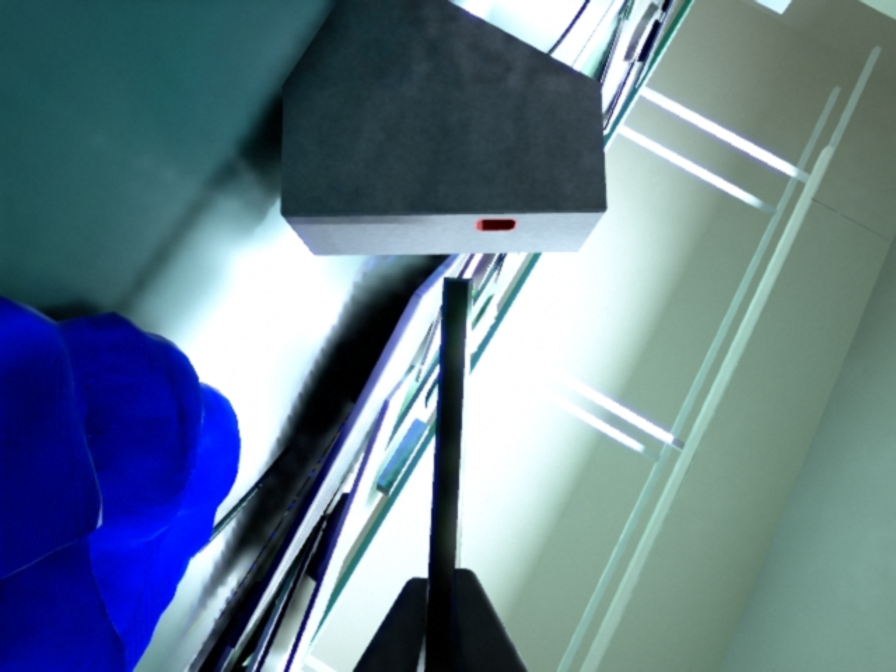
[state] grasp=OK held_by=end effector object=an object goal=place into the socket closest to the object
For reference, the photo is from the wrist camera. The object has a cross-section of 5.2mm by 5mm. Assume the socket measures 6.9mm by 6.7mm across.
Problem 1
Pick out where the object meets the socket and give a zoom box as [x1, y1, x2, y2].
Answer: [340, 180, 630, 470]
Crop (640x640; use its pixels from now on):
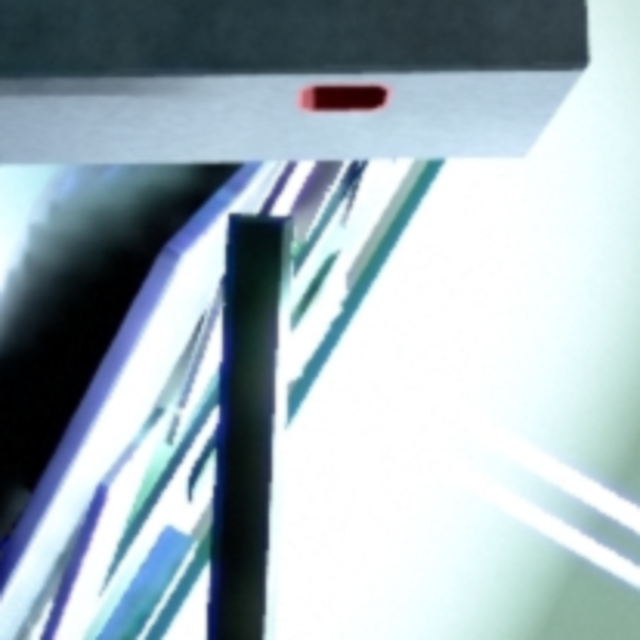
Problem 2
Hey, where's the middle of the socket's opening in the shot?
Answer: (344, 98)
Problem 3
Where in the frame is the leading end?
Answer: (261, 219)
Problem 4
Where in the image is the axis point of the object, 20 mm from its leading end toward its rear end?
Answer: (249, 472)
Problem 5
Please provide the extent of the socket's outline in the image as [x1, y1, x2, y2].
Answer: [301, 85, 387, 110]
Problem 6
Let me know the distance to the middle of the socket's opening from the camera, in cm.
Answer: 12.5 cm
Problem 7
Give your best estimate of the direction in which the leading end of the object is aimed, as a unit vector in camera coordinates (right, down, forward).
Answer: [0.05, -0.99, 0.14]
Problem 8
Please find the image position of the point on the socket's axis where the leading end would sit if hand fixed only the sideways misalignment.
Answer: (347, 229)
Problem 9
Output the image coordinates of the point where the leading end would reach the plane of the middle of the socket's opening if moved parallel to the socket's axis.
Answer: (259, 84)
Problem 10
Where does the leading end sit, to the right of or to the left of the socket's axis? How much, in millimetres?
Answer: 6.9 mm left
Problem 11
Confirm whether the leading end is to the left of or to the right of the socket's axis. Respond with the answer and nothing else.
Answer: Left
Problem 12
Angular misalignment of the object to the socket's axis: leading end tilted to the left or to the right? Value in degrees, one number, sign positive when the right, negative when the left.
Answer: 4
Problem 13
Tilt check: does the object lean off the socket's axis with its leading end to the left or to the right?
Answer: Right
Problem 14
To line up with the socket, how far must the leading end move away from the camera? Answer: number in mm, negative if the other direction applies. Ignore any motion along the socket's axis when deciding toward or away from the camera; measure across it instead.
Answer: 4.3
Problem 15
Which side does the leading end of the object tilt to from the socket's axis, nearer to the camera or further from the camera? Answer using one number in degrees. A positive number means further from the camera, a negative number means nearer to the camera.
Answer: 0
